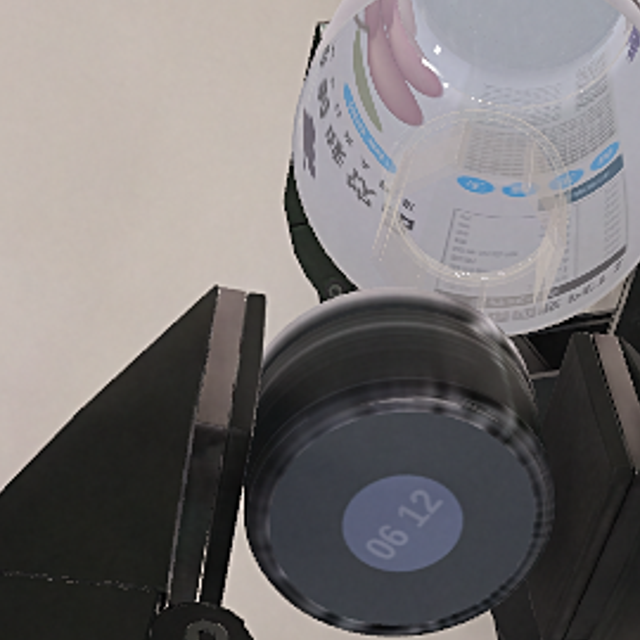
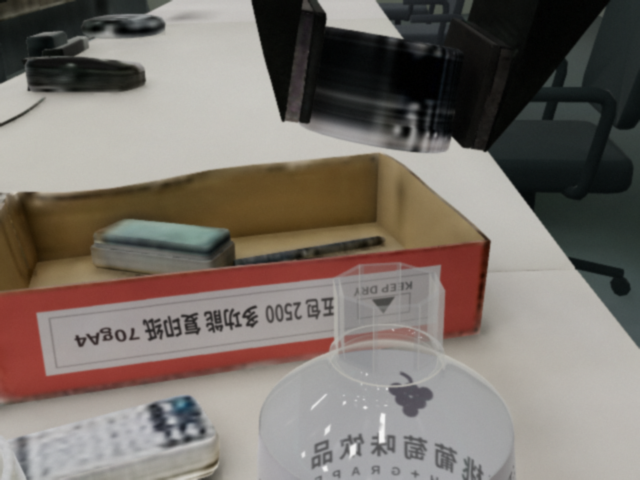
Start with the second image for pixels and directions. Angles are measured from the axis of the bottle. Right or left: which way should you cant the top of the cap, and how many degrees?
Left, 10.3 degrees

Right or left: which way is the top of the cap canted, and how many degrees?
Right, 10.3 degrees

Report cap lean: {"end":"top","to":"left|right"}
{"end":"top","to":"right"}

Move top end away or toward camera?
toward

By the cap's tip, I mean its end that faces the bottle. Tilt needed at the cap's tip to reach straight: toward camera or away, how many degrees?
Away, 7.9°

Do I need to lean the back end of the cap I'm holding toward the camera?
Yes.

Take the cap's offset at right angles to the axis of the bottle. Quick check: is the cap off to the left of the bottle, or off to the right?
It's off to the left.

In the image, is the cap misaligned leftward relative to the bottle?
Yes

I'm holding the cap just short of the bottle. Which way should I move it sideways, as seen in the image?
Right.

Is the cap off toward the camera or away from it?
toward
